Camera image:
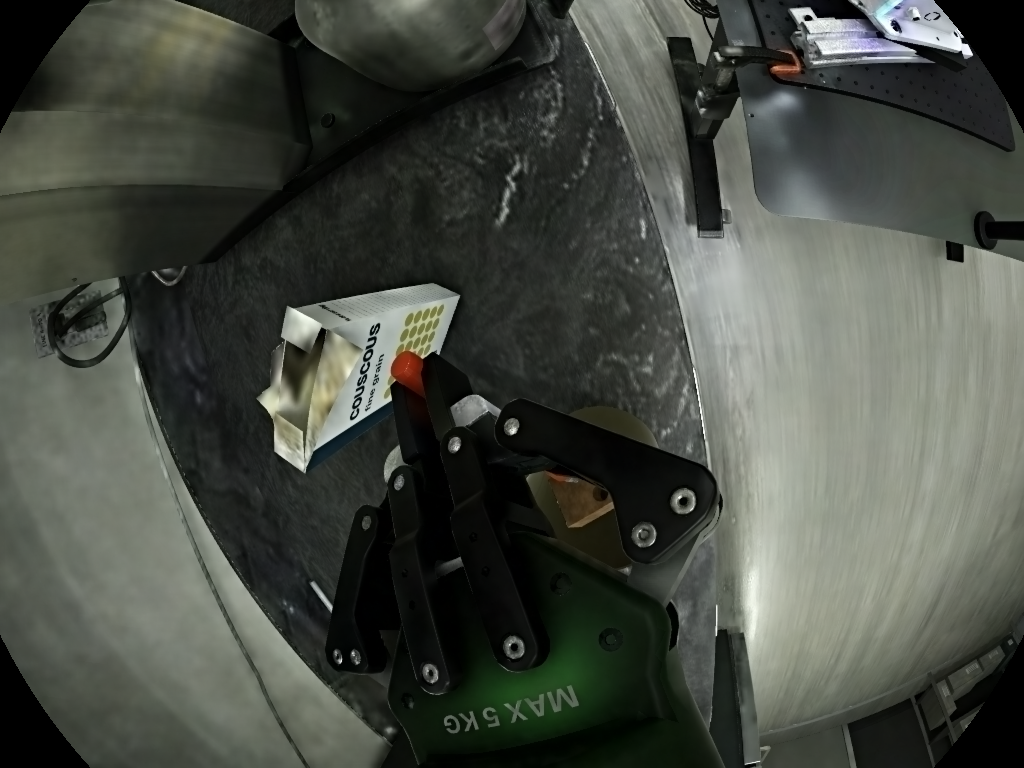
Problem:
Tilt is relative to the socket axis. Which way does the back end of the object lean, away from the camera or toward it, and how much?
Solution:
Toward the camera, 2 degrees.

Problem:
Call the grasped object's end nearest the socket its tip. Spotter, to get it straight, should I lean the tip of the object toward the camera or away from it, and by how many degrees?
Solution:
Toward the camera, 2°

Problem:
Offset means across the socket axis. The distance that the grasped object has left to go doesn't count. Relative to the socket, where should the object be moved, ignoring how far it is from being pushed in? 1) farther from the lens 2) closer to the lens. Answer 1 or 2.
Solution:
2

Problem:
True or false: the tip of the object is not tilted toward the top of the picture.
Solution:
True

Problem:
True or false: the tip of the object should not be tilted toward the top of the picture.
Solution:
False

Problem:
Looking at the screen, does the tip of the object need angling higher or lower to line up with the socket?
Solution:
Higher

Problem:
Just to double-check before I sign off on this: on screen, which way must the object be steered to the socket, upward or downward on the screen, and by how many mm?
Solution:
Downward, 5.3 mm
